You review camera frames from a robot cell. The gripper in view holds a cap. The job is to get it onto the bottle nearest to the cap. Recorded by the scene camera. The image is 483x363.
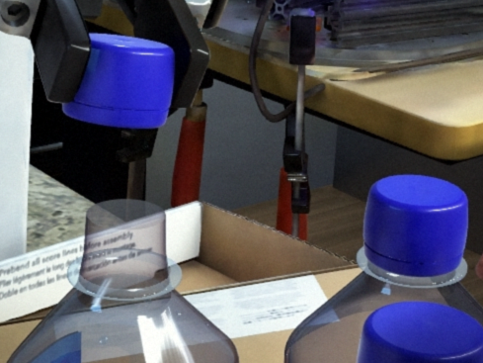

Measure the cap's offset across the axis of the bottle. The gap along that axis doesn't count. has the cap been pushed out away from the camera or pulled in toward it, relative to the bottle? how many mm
pushed out away from the camera, 2.0 mm

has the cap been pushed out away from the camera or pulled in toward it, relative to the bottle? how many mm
pushed out away from the camera, 2.0 mm

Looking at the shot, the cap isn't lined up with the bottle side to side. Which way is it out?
Left

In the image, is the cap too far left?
Yes

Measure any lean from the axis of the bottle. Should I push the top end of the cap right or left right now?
Left

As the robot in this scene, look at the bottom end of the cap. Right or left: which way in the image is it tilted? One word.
left

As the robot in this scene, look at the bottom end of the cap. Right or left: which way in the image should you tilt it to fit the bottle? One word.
right

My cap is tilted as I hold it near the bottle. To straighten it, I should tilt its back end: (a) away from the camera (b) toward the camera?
b

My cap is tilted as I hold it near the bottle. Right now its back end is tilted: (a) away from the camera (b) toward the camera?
a
